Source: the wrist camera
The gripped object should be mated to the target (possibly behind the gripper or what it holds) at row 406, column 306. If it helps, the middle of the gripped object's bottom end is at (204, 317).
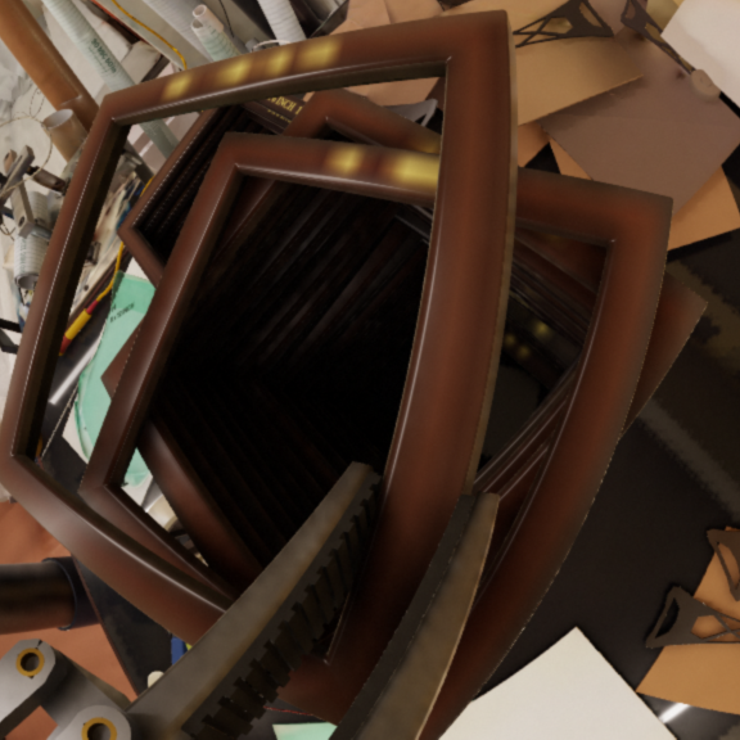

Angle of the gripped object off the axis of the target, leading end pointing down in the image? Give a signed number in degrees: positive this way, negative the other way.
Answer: 0
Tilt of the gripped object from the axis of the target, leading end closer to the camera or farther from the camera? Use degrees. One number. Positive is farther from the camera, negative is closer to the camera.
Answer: 1
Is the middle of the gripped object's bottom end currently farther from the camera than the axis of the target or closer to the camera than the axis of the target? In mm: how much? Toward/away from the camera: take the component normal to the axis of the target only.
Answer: farther, 30 mm
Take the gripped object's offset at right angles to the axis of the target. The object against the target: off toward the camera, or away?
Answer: away
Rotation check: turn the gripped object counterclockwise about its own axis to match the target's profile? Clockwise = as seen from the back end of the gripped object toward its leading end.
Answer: no
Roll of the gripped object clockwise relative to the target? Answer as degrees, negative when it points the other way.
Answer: -11
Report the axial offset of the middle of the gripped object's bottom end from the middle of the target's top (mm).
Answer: 23 mm
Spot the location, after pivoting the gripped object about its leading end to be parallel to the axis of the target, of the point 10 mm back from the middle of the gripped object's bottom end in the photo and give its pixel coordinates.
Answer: (182, 309)
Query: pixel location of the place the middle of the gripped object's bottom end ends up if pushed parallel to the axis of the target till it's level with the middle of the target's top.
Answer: (247, 332)
